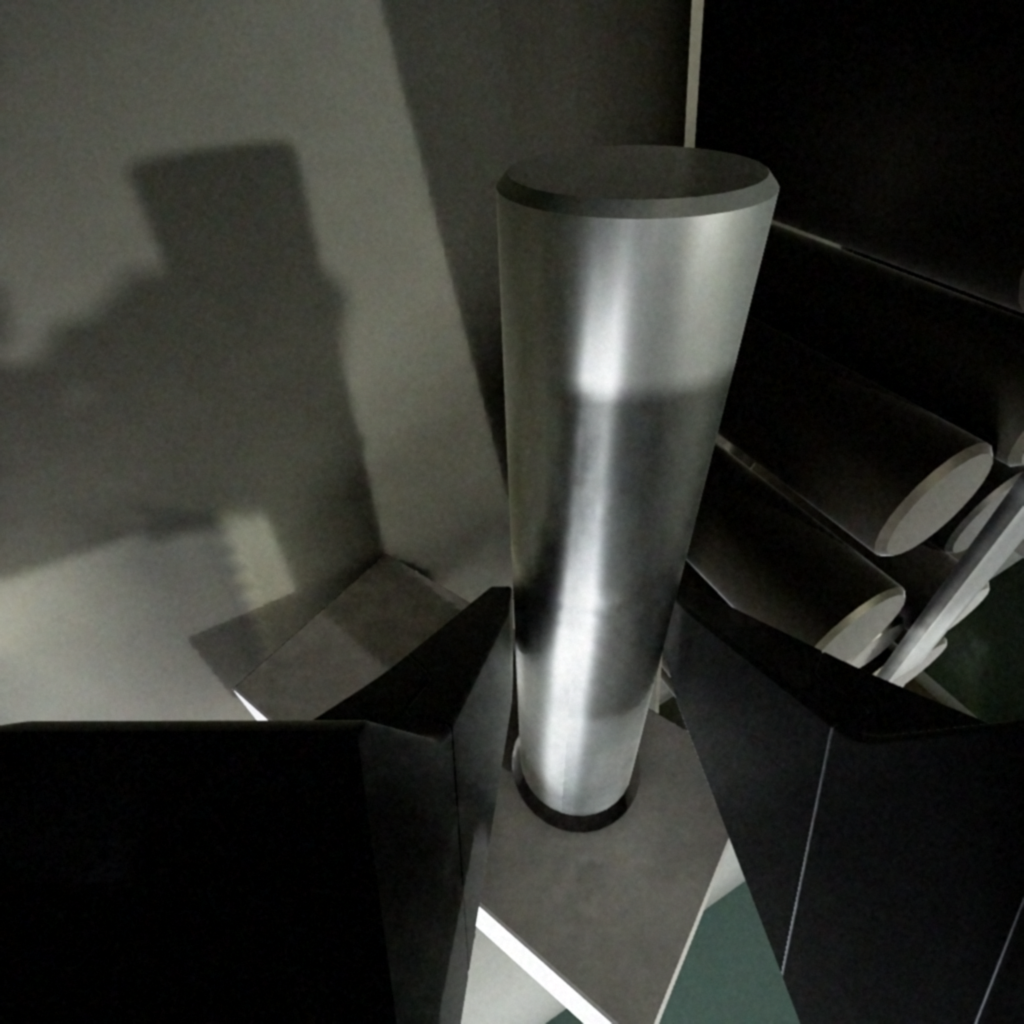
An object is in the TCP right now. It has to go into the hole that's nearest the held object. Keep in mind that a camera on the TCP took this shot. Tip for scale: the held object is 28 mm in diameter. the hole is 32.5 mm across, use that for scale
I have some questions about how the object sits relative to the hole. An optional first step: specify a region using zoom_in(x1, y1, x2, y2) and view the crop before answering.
zoom_in(240, 450, 760, 970)
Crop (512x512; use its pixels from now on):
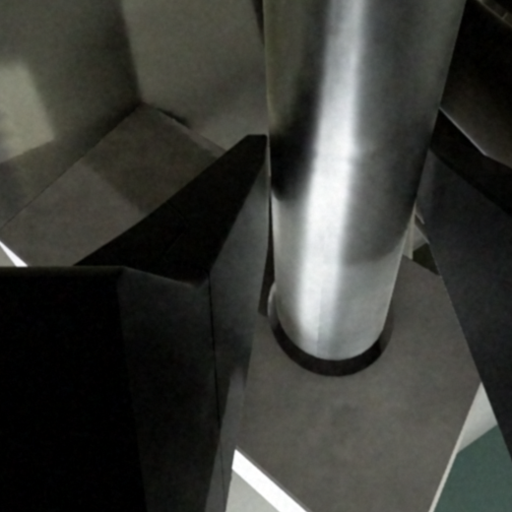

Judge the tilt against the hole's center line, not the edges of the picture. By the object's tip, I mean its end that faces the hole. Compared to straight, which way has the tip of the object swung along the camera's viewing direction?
Toward the camera

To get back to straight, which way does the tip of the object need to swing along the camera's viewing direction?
Away from the camera
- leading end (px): (330, 303)
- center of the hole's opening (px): (330, 307)
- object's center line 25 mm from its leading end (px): (335, 253)
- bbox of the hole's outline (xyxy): [268, 248, 393, 376]
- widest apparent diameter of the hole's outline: 131 px
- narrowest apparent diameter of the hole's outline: 122 px
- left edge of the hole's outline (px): (268, 296)
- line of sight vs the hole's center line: 22 deg
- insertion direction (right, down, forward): [0.04, 0.71, 0.70]
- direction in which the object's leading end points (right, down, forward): [0.03, 0.75, 0.66]
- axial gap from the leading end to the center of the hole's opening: 1.5 mm
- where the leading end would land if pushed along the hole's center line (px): (330, 306)
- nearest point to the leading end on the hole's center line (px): (330, 305)
